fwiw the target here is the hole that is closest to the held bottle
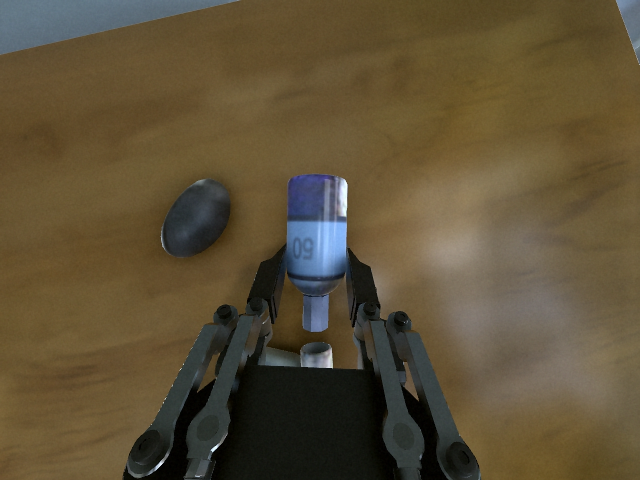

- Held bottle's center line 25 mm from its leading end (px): (315, 289)
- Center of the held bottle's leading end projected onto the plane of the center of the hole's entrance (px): (316, 353)

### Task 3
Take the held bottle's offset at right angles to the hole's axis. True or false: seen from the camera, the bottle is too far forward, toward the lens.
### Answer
True

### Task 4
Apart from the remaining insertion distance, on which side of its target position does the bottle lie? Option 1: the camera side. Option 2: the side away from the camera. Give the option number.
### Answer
1
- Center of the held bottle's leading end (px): (315, 326)

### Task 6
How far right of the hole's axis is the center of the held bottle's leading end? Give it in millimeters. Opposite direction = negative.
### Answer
0.0

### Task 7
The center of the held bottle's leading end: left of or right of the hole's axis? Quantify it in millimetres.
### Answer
0.0 mm

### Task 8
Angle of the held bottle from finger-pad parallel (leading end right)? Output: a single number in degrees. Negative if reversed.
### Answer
1
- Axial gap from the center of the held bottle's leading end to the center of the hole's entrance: 18.0 mm
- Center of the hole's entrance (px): (316, 347)

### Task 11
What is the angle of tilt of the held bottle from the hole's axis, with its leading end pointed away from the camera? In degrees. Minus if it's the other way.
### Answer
7
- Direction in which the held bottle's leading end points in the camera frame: [-0.02, 1.00, 0.06]
